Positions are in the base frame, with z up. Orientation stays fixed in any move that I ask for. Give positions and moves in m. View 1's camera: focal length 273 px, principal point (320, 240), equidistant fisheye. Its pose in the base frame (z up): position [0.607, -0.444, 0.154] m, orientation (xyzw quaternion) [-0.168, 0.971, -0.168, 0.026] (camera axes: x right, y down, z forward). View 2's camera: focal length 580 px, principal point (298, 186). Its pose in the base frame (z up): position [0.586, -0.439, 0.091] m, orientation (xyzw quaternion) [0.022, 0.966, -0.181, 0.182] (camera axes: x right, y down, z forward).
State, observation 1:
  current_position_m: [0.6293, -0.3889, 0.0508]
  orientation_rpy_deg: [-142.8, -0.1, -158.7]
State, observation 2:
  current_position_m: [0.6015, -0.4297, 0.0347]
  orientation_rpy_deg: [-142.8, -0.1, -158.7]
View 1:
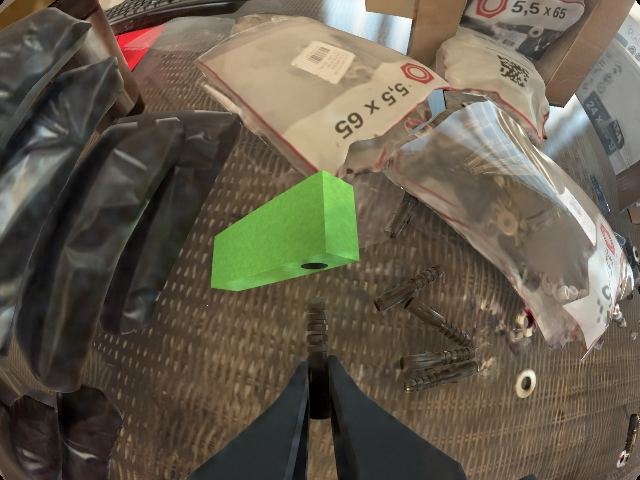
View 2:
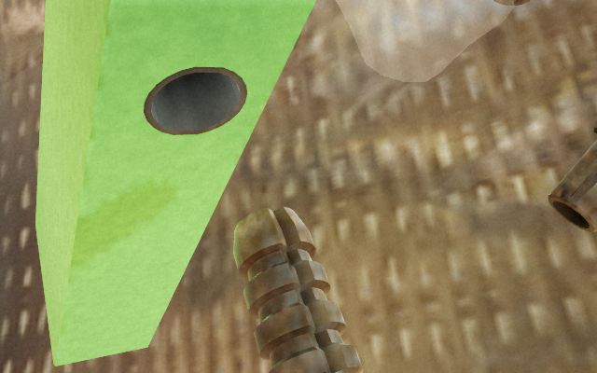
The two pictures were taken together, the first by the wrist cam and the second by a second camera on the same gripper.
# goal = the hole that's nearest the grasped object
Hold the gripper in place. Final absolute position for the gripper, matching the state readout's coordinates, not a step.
[0.6015, -0.4297, 0.0347]

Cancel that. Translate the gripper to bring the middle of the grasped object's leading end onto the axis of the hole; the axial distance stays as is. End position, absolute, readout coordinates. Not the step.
[0.6017, -0.4296, 0.0436]

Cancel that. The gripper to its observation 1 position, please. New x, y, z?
[0.6293, -0.3889, 0.0508]
